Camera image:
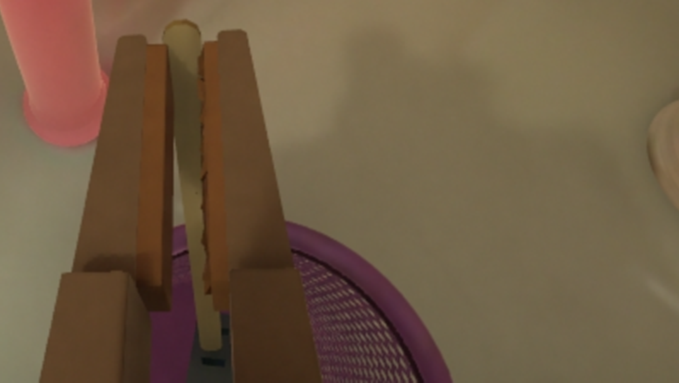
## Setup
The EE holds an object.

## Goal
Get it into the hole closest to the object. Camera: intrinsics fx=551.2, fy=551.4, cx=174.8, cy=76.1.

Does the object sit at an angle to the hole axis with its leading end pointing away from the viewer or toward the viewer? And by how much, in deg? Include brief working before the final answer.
Leading end at (211,348)
50 mm back along its center line: (201,244)
If it were straight, that would be at (196,201)
The difference has a component of 38.0 px toward the viewer
At about 3.12 px/mm, that's 38.0 / 3.12 = 12.2 mm
Its rear end leans asin(12.2 / 50) = 14° that way, so its leading end points away from the viewer
Final answer: Away, 14°
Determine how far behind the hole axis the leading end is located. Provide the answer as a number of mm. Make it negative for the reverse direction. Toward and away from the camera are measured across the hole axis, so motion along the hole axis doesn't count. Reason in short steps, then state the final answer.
Leading end at (211,348), hole at (212,362)
Gap along the axis ≈ 1.7 mm
Pushed straight in, it lands at (211,352)
Its miss has a component of 9.8 px away from the viewer
Scale that way ≈ 3.37 px/mm
Offset = 9.8 / 3.37 = 2.9 mm
Final answer: 2.9
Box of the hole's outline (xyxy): [200, 357, 225, 367]
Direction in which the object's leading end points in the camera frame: [0.08, 0.76, 0.65]
